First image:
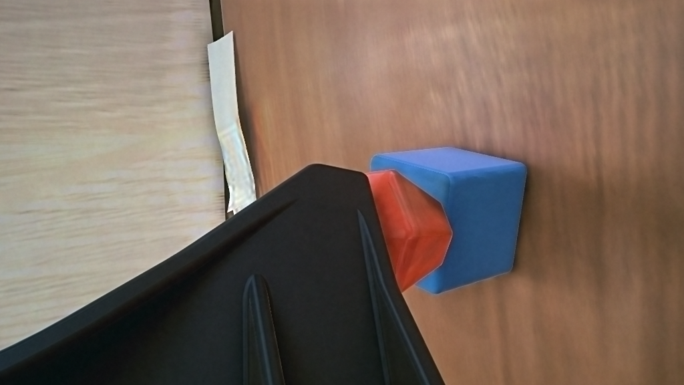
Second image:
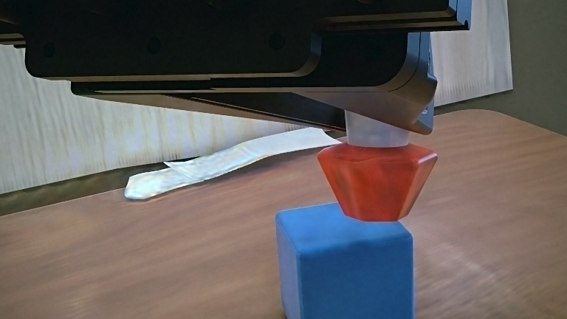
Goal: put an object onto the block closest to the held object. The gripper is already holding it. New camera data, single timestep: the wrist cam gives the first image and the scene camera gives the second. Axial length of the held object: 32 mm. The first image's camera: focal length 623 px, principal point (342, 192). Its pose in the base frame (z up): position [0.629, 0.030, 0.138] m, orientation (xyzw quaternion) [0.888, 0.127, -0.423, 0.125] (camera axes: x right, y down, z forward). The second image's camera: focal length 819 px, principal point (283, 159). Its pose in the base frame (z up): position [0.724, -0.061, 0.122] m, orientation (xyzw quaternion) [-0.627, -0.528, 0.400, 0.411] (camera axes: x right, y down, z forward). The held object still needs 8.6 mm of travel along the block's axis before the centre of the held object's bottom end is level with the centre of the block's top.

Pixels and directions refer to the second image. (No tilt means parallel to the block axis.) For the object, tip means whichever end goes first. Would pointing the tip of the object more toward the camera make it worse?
Yes

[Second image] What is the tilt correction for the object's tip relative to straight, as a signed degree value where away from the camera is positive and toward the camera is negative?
+11.7°

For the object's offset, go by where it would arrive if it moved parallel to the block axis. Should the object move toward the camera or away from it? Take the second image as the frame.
away

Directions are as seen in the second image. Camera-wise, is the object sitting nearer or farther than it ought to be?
nearer

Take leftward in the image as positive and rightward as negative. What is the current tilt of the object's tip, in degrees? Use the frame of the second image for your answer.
3.1°

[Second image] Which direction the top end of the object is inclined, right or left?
It is inclined to the right.
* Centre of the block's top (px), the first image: (400, 222)
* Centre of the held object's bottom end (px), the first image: (431, 233)
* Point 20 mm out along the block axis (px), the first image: (338, 234)
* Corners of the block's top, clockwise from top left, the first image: (368, 152), (449, 175), (436, 298), (360, 260)
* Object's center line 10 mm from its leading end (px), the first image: (393, 233)
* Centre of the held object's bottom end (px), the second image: (376, 216)
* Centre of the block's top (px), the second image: (340, 221)
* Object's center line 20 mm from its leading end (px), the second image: (377, 134)
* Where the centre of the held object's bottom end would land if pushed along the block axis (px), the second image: (377, 247)
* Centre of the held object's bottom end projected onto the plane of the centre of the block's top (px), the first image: (457, 227)
